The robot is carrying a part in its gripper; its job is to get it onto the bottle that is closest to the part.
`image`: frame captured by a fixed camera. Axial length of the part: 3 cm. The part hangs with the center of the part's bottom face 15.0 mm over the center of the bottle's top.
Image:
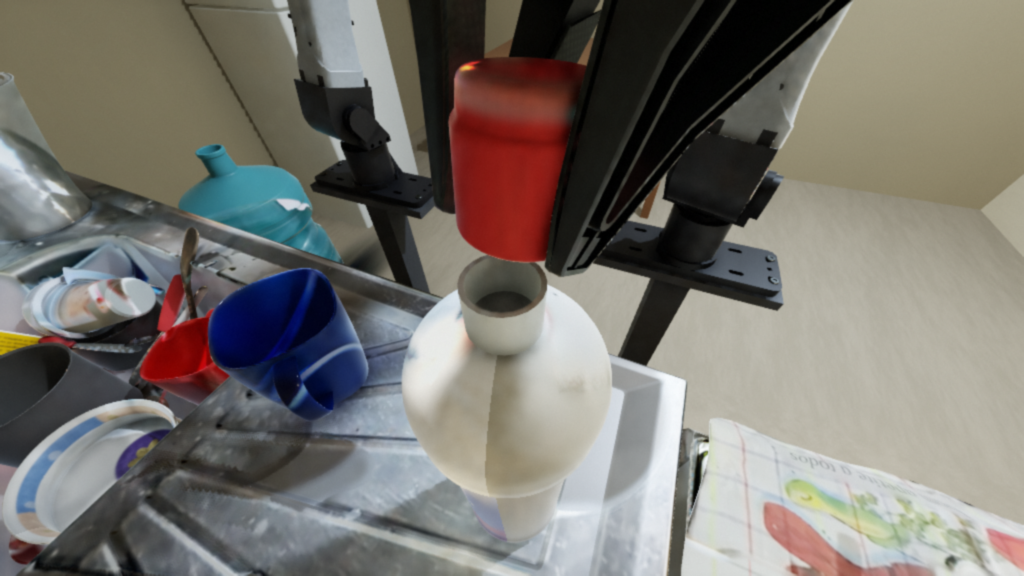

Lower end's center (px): [521, 226]
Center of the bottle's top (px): [502, 282]
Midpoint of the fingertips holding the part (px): [511, 231]
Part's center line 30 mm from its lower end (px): [534, 64]
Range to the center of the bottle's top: 8.2 cm
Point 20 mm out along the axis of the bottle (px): [498, 214]
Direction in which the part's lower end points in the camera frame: [-0.05, 0.73, 0.69]
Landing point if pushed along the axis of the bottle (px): [521, 274]
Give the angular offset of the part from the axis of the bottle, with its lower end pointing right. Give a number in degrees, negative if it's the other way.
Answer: -4
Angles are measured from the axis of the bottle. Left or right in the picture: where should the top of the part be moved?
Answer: Left
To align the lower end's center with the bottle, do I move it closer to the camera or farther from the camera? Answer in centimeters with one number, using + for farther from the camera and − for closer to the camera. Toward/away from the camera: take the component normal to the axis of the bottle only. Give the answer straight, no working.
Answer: -0.26
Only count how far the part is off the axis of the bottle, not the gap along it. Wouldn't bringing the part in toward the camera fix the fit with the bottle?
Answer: Yes
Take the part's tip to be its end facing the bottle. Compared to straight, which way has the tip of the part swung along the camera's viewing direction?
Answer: Toward the camera
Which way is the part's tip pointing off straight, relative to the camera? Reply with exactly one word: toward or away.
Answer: toward
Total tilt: 6°
